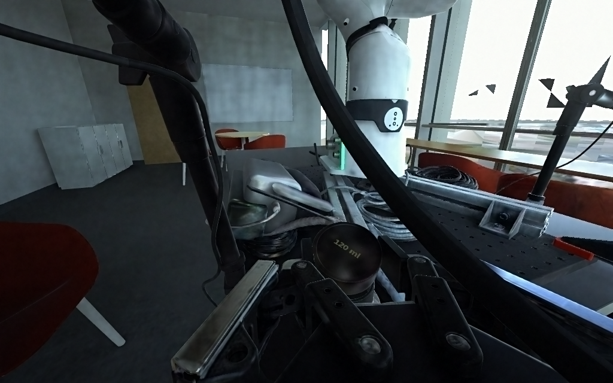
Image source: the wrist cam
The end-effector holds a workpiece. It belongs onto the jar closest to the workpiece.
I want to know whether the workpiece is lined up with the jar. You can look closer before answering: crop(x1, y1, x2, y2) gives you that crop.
crop(280, 210, 410, 340)
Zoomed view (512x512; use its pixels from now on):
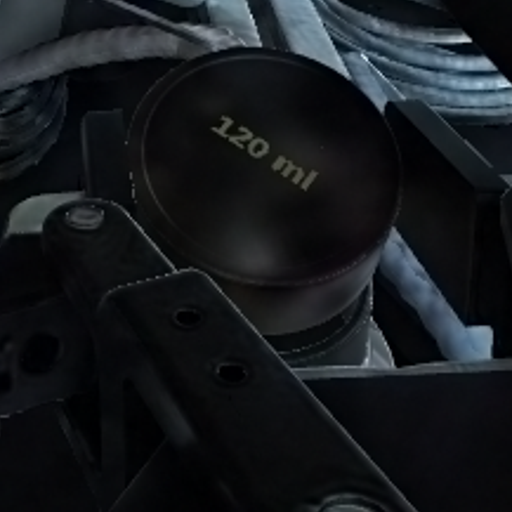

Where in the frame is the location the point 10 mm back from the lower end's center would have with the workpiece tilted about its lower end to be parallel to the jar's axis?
(254, 157)

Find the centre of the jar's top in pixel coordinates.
(250, 265)

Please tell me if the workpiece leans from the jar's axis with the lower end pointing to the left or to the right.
Left

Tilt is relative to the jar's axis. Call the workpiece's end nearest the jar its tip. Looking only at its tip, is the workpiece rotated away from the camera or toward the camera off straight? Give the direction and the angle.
Away from the camera, 21.5°

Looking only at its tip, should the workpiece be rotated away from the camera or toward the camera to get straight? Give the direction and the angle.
Toward the camera, 21.5°

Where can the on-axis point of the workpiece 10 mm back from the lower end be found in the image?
(259, 172)

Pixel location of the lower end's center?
(252, 203)

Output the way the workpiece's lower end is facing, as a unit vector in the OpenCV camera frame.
[-0.01, 0.76, 0.65]
